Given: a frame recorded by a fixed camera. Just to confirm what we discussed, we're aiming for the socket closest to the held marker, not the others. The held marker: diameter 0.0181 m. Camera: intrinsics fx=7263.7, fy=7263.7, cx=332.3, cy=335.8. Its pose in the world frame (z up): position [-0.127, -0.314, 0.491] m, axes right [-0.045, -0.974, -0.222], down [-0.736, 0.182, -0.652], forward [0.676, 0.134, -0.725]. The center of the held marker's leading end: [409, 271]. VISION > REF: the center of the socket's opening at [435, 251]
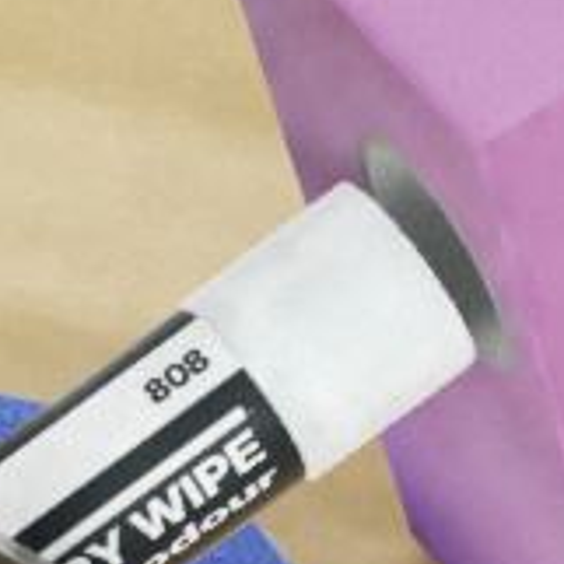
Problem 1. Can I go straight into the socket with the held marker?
Not yet. Swing the held marker's back end 4.6° toward the top of the picture and 3.3° toward the viewer, pivoting on its leading end. Then push it straight in.

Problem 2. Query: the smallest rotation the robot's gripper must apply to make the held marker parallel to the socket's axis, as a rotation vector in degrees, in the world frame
[5, 3, -1]

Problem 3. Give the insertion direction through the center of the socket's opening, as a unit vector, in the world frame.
[0.48, -0.87, 0.00]

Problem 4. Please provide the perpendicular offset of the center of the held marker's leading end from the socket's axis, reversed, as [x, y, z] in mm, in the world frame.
[0.0, 0.0, 0.3]

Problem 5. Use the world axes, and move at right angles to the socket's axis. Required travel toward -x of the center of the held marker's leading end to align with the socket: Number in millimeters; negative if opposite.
0.0
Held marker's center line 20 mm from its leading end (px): [213, 416]
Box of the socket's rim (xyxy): [366, 146, 504, 357]
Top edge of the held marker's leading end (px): [343, 181]
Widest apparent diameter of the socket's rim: 244 px
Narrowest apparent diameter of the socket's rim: 56 px
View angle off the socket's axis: 76.8°
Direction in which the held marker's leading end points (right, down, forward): [0.79, -0.59, 0.15]
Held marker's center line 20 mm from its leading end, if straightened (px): [204, 398]
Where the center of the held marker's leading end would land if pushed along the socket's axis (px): [436, 254]
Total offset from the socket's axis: 0.3 mm
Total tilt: 5.6°
